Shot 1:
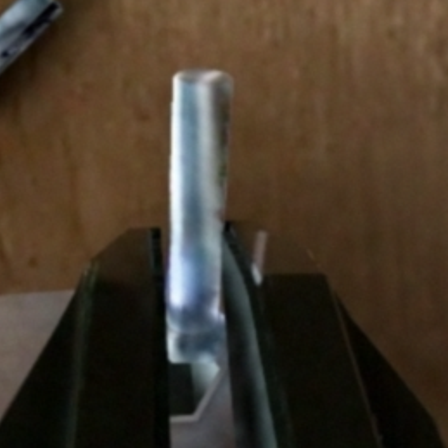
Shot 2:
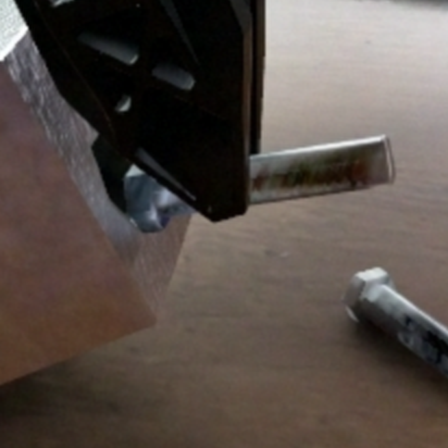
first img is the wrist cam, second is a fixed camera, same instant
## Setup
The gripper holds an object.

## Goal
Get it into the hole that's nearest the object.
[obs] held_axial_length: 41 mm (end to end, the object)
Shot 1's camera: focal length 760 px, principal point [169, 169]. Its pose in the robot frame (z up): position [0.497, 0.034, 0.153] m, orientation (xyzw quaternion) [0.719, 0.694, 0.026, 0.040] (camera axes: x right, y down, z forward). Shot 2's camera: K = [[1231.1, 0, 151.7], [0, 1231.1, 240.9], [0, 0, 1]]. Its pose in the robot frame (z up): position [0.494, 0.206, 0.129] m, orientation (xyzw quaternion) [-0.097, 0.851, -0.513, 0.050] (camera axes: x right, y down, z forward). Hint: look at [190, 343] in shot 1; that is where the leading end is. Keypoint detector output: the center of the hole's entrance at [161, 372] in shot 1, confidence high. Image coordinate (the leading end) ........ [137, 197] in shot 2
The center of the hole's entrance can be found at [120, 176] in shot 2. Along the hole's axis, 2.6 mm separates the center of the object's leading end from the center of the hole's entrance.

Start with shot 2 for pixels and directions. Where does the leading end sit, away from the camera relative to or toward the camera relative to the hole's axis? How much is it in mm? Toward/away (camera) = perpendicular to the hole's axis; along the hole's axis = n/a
toward, 3.5 mm
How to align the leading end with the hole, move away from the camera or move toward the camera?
away
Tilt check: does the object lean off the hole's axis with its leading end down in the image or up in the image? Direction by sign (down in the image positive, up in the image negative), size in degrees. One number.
-14
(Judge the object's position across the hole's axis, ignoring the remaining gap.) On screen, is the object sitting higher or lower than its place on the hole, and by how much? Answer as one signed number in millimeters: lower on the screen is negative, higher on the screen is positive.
-4.1 mm
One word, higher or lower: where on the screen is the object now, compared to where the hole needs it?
lower
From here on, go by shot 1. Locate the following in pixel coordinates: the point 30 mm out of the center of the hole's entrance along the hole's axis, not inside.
[141, 212]
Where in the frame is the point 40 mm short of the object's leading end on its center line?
[204, 81]
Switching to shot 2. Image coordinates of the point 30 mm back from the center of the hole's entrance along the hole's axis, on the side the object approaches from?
[285, 103]
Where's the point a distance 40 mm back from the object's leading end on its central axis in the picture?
[385, 161]
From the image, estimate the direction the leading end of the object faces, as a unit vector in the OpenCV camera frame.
[-0.92, 0.12, 0.38]
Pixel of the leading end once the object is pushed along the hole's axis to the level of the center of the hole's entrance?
[123, 203]
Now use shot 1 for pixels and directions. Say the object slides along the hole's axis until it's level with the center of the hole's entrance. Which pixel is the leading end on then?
[191, 355]
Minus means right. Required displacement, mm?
4.7 mm
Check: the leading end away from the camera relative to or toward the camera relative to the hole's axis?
away
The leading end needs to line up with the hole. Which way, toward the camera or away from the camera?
toward
